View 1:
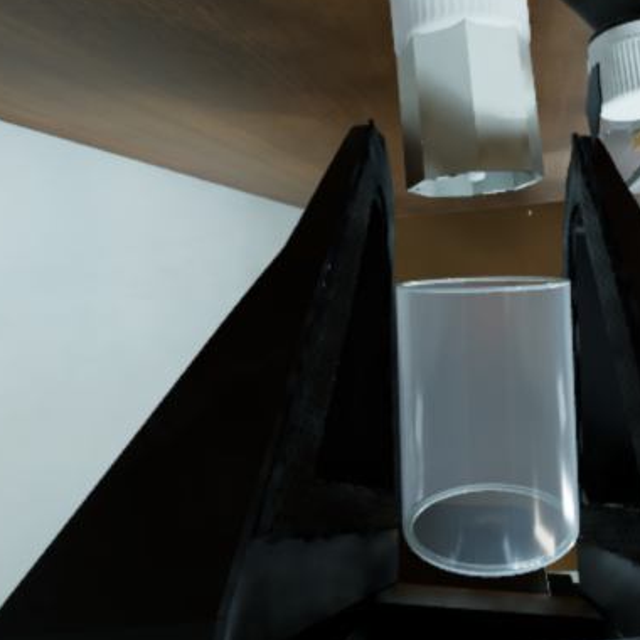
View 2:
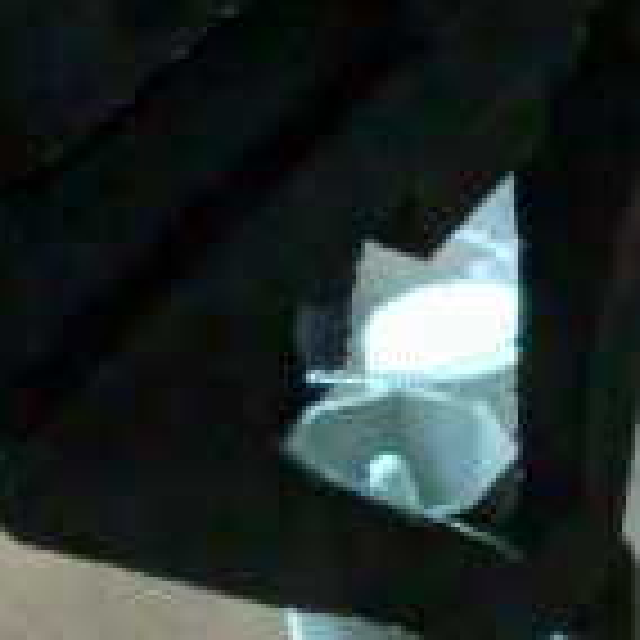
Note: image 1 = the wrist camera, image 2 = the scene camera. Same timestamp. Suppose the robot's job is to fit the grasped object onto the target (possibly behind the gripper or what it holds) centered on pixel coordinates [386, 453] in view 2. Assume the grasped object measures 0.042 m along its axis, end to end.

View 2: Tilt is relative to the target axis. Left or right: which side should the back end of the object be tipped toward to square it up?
Left
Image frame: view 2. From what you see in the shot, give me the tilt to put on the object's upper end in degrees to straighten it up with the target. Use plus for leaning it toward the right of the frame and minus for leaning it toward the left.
-5°
